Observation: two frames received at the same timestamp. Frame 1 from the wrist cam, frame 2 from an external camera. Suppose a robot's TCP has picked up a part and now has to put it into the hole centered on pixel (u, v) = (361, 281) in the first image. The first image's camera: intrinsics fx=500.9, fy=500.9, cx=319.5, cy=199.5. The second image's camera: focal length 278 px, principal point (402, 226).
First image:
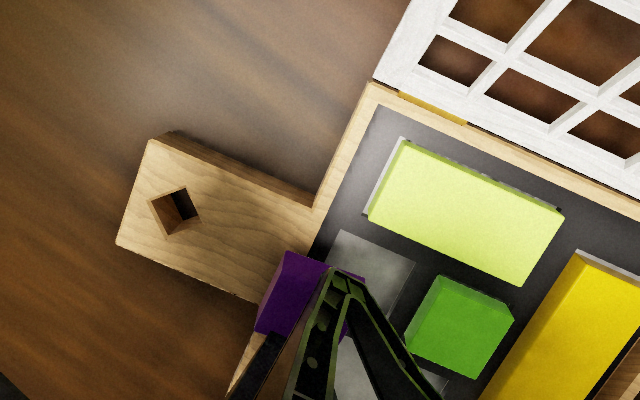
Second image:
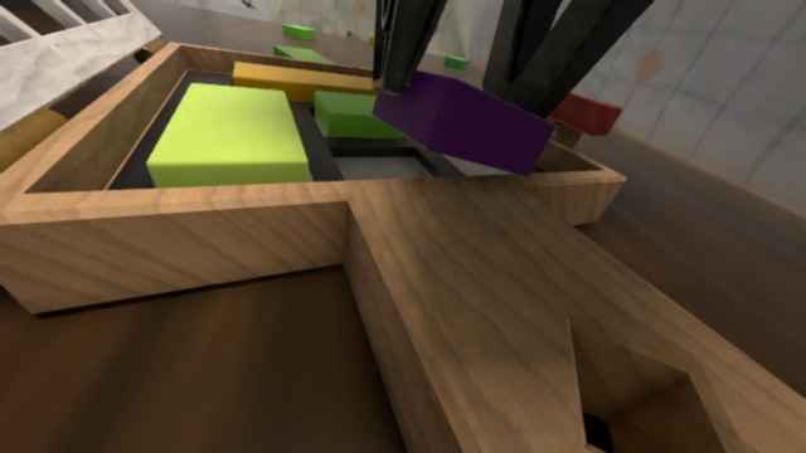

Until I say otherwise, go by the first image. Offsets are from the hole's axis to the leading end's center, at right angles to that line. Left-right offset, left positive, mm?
16.7 mm
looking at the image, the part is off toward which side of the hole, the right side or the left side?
the left side
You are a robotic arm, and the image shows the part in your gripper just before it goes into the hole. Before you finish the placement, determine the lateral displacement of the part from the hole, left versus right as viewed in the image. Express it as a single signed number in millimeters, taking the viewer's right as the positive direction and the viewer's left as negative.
-16.7 mm
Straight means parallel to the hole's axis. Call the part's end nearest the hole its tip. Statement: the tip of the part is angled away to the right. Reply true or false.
false
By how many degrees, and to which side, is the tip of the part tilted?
2° to the left
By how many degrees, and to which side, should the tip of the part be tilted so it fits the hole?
2° to the right
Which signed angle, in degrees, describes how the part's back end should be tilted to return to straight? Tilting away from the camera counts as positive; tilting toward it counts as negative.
-14°
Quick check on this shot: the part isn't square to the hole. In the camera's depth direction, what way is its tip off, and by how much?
Toward the camera, 14°
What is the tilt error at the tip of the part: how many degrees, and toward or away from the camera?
14° toward the camera
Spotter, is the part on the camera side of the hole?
Yes
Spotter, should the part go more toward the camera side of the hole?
No
